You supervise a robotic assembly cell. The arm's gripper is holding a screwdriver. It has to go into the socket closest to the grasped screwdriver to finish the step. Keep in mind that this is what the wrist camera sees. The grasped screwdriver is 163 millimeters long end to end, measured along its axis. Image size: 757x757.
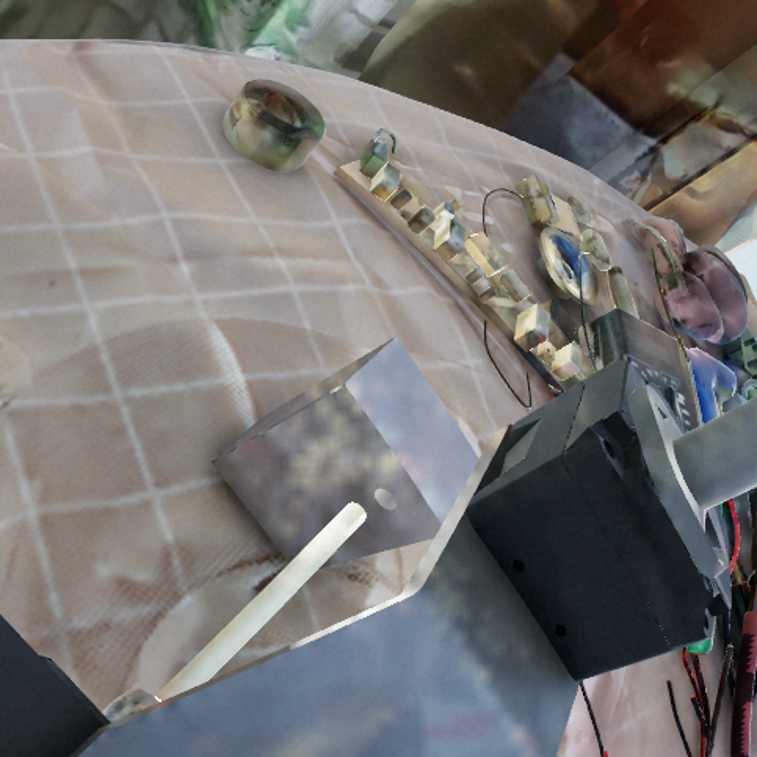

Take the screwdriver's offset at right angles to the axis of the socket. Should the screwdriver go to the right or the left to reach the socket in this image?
The right
